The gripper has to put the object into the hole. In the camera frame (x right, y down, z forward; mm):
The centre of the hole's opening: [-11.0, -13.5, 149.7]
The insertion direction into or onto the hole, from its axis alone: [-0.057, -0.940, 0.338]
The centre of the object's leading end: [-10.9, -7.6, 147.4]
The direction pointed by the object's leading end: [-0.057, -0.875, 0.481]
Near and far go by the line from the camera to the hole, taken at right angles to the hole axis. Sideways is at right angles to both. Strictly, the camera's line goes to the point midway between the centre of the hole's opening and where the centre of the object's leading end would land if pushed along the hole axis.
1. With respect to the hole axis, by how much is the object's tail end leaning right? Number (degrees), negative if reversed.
0

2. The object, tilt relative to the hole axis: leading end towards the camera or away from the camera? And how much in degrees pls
away, 9°

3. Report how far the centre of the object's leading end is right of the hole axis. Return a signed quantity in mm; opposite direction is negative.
-0.3
